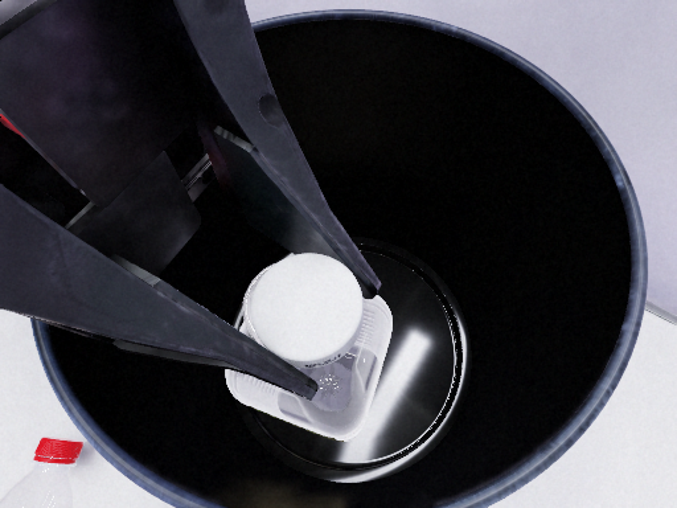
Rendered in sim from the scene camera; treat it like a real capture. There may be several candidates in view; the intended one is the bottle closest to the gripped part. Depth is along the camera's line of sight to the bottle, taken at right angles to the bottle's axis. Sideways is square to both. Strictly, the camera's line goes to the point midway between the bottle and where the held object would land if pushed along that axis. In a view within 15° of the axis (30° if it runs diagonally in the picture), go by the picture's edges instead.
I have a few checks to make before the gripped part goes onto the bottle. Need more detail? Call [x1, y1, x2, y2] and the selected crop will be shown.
[230, 200, 470, 440]
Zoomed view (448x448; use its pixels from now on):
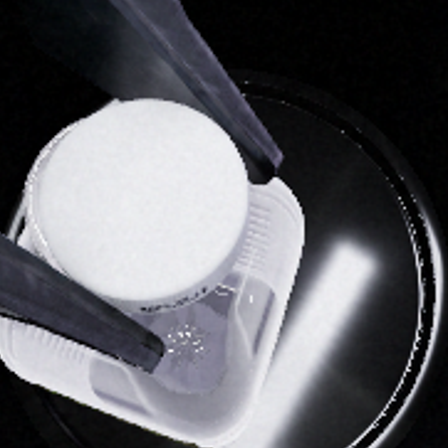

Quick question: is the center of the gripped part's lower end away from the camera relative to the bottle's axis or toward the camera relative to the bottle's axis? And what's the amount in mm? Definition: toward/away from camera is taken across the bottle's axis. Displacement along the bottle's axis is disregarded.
Toward, 9 mm

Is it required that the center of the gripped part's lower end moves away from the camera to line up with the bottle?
Yes

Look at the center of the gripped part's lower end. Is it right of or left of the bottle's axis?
Right

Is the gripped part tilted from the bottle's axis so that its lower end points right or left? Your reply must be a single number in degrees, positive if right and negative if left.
0.4

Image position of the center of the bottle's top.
[110, 187]

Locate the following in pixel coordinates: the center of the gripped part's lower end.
[150, 212]

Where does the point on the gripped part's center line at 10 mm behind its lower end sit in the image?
[143, 196]

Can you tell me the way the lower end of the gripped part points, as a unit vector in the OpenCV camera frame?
[0.06, 0.44, 0.89]

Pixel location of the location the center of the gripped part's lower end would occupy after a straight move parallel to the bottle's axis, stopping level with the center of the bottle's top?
[150, 212]

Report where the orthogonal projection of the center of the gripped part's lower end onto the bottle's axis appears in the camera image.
[110, 187]
